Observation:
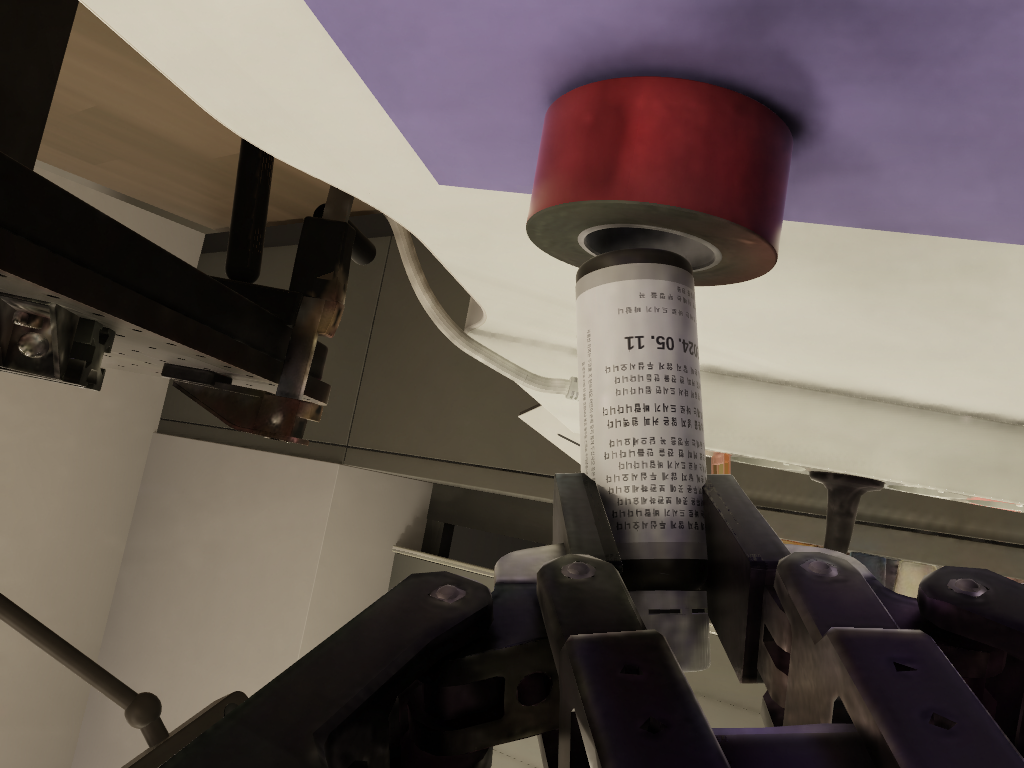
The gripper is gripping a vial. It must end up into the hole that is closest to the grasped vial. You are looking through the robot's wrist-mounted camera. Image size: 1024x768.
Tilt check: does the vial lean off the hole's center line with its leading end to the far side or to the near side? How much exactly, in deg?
far side, 5°
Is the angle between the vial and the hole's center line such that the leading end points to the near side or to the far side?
far side
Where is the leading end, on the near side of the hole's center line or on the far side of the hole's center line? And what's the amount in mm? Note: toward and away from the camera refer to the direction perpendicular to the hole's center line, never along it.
near side, 2 mm
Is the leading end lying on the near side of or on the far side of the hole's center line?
near side
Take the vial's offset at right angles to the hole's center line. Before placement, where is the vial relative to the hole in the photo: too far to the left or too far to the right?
It's too far to the left.
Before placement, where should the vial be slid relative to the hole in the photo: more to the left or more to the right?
It should be slid more to the right.
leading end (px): [633, 267]
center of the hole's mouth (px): [648, 250]
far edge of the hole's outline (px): [645, 268]
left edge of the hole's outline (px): [584, 241]
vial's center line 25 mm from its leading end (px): [638, 386]
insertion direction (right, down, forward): [0.18, -0.98, 0.13]
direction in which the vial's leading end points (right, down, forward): [-0.01, -0.97, 0.24]
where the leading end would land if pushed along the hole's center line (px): [637, 245]
